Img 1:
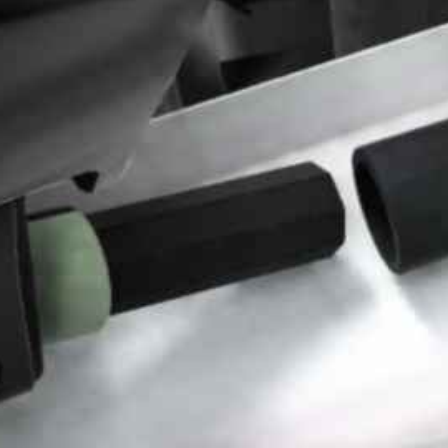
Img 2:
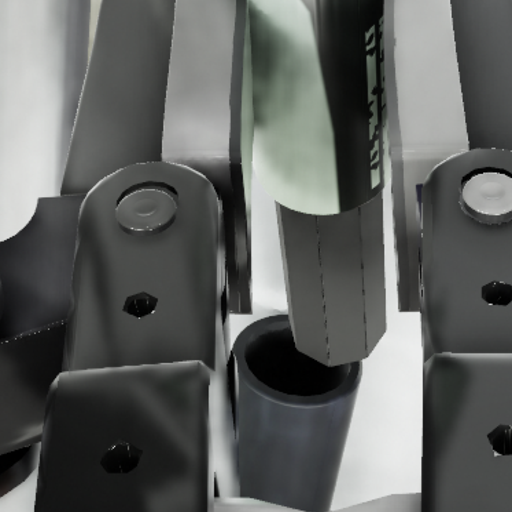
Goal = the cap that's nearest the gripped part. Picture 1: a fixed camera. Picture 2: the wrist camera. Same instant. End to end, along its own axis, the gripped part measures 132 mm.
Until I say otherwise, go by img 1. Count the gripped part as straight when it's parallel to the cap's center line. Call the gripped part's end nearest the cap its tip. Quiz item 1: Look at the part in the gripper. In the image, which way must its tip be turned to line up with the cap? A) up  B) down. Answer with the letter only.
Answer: A
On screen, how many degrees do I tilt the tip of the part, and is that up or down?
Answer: 4°, up
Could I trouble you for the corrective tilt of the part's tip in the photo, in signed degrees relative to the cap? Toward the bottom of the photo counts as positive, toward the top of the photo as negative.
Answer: -4°
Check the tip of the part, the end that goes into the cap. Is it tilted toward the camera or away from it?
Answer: Away from it
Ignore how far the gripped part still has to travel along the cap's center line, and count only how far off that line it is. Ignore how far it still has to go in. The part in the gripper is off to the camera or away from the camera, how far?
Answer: Away from the camera, 3.8 mm.
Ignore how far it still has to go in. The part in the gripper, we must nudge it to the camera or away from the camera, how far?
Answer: To the camera, 3.8 mm.
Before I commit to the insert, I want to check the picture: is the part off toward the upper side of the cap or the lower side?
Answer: It's off toward the upper side in the picture.
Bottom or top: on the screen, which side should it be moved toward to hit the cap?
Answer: bottom
